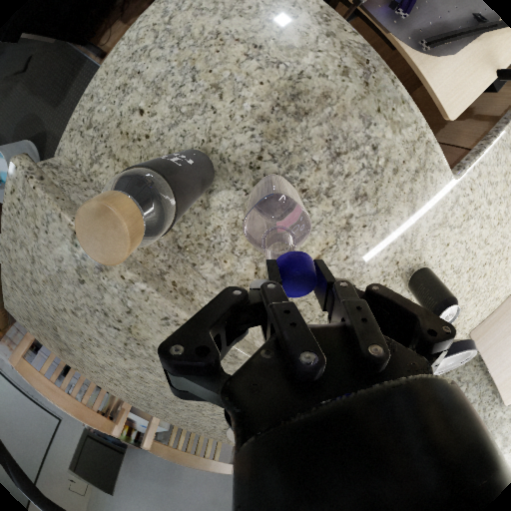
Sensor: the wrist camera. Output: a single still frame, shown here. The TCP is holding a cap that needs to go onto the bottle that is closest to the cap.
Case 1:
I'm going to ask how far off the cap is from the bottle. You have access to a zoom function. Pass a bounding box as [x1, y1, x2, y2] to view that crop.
[240, 210, 340, 310]
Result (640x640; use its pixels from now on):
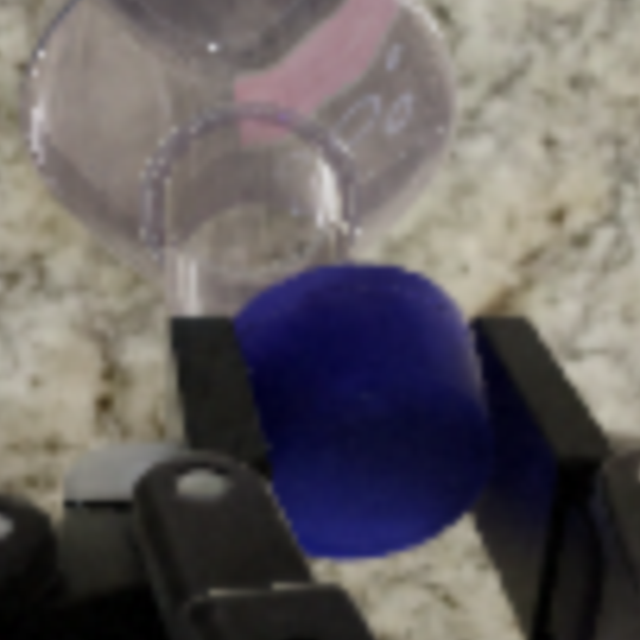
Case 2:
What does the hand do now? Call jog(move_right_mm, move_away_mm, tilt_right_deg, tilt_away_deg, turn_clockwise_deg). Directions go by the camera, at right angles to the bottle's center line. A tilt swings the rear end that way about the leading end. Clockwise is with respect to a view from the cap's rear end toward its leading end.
jog(-8.9, 2.0, -1, -13, 0)
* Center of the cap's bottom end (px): [343, 359]
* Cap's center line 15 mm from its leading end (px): [361, 456]
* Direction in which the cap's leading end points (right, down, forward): [-0.01, -0.67, 0.75]
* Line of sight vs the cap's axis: 45°
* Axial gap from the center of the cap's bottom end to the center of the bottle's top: 25.4 mm
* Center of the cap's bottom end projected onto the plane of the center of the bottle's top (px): [323, 254]
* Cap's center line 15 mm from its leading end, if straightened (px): [357, 434]
